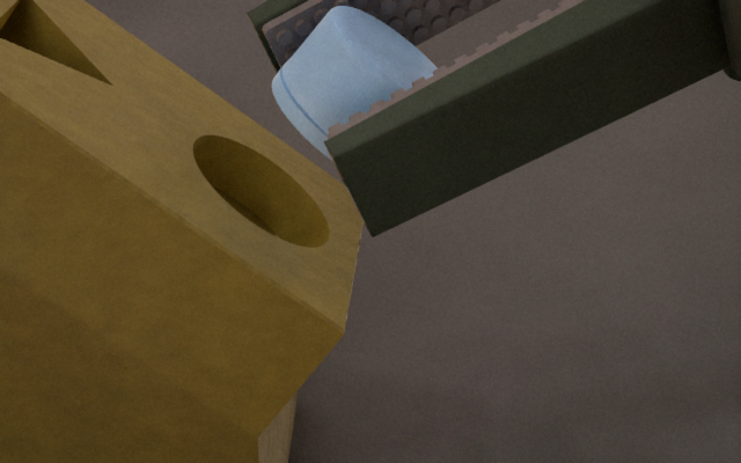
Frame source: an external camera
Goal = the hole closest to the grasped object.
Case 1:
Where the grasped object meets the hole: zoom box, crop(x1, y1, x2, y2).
crop(110, 0, 510, 400)
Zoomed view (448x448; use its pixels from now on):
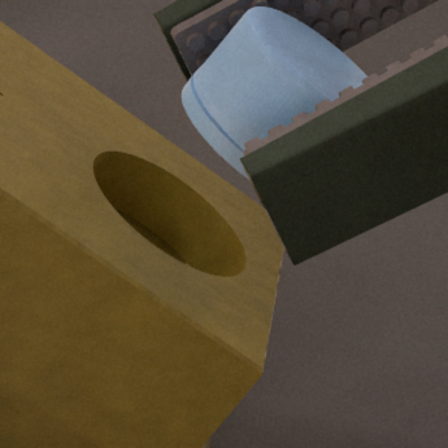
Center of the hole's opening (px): [170, 212]
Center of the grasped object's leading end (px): [255, 147]
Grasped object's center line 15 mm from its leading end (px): [310, 81]
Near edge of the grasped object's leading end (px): [237, 172]
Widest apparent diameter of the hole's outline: 186 px
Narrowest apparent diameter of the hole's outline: 68 px
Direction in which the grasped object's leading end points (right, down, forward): [-0.61, 0.71, 0.34]
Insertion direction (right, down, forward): [-0.59, 0.73, 0.35]
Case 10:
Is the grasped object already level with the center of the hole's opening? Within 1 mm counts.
No
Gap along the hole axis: 19.6 mm
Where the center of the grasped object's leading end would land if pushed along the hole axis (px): [188, 232]
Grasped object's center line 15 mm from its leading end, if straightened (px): [308, 80]
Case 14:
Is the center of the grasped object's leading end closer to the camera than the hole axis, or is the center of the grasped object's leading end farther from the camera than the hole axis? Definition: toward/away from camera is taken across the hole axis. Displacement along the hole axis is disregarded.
Closer
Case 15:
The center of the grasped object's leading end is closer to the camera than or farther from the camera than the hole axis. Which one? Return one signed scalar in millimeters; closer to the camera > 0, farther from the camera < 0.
2.2
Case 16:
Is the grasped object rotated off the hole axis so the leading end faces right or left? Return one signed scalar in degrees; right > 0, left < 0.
-1.4
